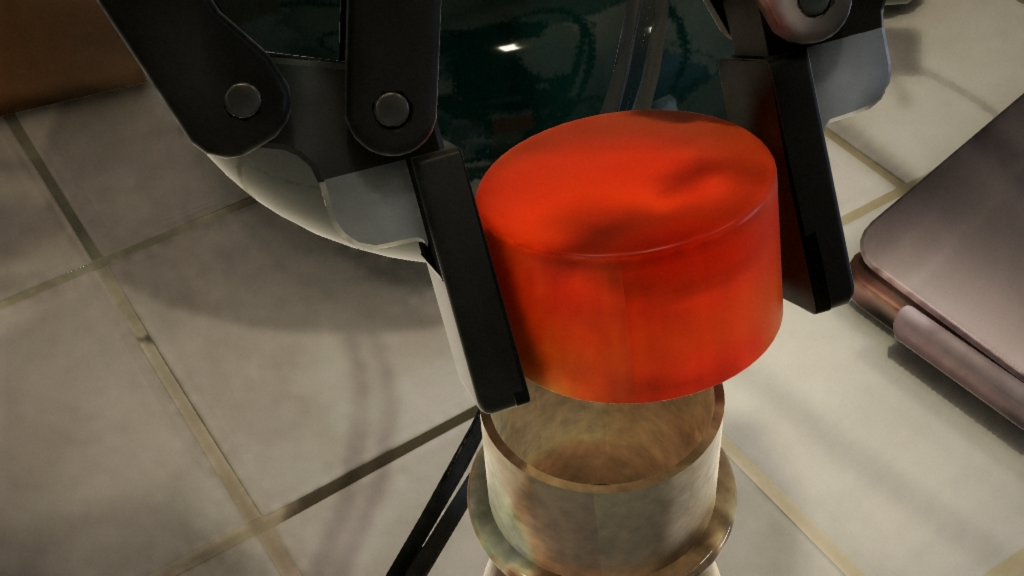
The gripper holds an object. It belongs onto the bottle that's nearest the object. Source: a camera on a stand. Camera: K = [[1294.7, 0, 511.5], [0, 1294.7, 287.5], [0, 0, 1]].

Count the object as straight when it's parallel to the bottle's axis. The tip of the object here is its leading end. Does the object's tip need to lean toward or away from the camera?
It needs to lean away from the camera.
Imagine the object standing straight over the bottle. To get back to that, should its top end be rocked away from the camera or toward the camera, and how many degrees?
Toward the camera, 11 degrees.
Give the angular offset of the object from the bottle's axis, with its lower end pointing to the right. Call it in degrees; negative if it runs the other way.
7
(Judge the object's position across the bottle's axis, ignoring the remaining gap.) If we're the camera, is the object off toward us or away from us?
away from us
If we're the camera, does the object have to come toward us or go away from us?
toward us
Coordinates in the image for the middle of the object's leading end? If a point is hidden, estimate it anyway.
(639, 316)
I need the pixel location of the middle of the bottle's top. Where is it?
(600, 393)
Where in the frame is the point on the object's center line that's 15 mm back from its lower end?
(629, 232)
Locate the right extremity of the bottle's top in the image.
(725, 396)
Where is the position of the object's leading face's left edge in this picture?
(501, 327)
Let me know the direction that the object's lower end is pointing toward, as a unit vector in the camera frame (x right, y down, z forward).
[0.15, 0.83, 0.54]
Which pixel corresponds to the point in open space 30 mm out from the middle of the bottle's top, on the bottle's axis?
(600, 251)
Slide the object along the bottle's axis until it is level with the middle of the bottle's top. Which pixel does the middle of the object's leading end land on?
(638, 362)
